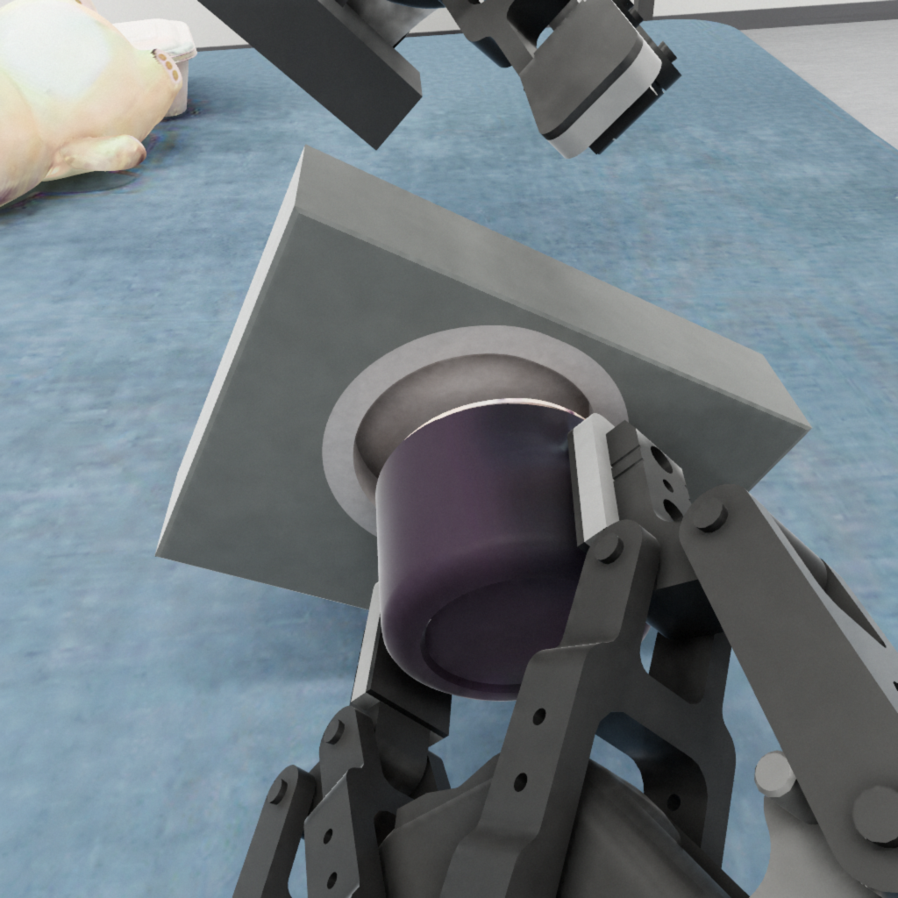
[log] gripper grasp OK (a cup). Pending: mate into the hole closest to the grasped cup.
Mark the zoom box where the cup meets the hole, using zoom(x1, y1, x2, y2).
zoom(230, 220, 770, 760)
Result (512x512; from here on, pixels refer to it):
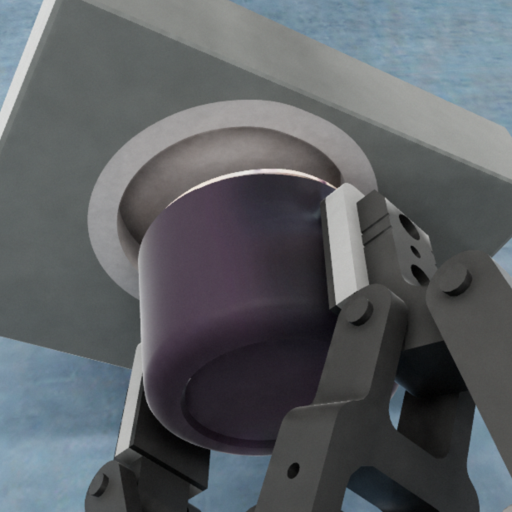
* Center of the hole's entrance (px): (234, 223)
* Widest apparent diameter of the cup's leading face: 224 px
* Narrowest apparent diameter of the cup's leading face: 156 px
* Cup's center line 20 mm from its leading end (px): (264, 314)
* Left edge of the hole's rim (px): (119, 242)
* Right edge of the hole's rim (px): (350, 203)
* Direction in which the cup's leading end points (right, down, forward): [-0.07, -0.69, 0.72]
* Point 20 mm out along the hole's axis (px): (242, 277)
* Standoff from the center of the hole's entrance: 9.0 mm
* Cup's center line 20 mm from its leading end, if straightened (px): (265, 311)
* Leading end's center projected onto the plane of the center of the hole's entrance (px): (250, 229)
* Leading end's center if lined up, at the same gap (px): (237, 246)
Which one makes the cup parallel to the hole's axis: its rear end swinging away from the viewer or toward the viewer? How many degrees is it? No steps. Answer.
3 degrees toward
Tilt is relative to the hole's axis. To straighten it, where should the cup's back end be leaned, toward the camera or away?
It should be leaned toward the camera.
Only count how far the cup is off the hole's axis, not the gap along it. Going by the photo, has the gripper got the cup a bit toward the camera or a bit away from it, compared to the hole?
A bit away from the camera, 3.0 mm.
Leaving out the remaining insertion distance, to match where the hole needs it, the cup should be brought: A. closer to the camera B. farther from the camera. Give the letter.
A
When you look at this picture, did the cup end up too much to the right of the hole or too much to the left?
right
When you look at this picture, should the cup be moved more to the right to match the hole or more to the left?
left
